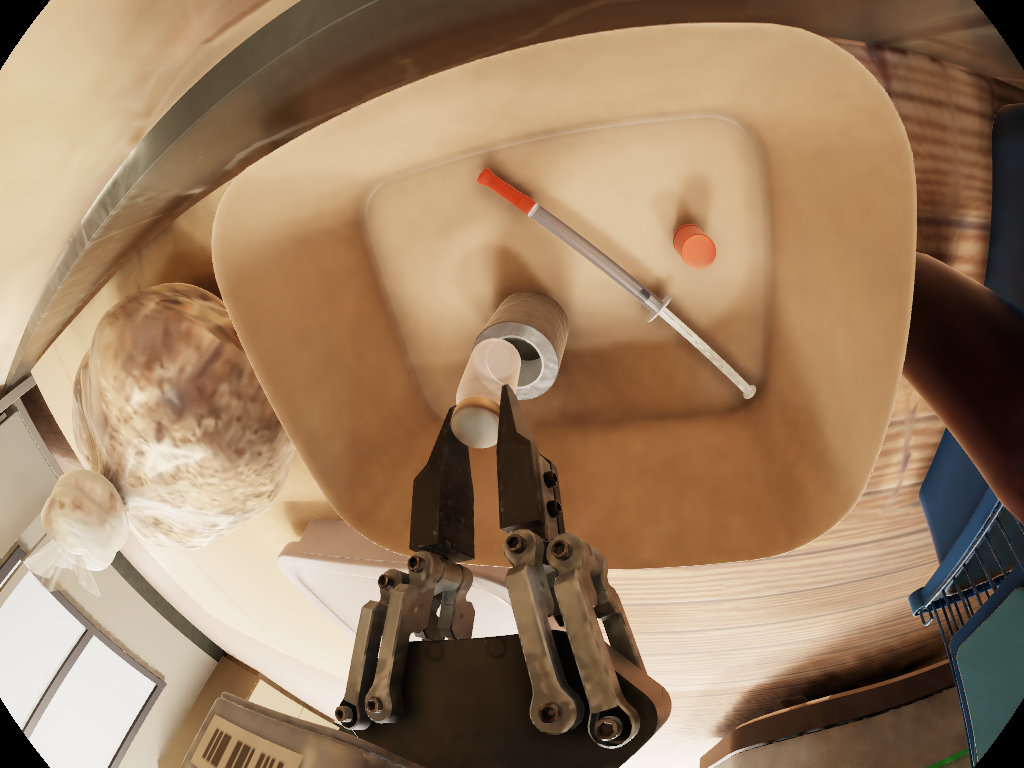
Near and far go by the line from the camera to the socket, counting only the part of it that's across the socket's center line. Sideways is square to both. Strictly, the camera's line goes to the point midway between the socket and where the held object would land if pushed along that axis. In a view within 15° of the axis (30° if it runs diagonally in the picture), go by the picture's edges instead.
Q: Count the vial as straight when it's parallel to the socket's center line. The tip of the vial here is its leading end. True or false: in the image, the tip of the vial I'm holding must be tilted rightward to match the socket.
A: True
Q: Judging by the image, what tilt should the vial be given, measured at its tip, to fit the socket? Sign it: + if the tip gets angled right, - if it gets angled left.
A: 6°
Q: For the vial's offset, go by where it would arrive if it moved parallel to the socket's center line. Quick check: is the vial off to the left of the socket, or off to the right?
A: It's off to the left.
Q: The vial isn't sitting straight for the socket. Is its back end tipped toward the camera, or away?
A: Toward
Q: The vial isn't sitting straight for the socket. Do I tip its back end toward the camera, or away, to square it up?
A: Away
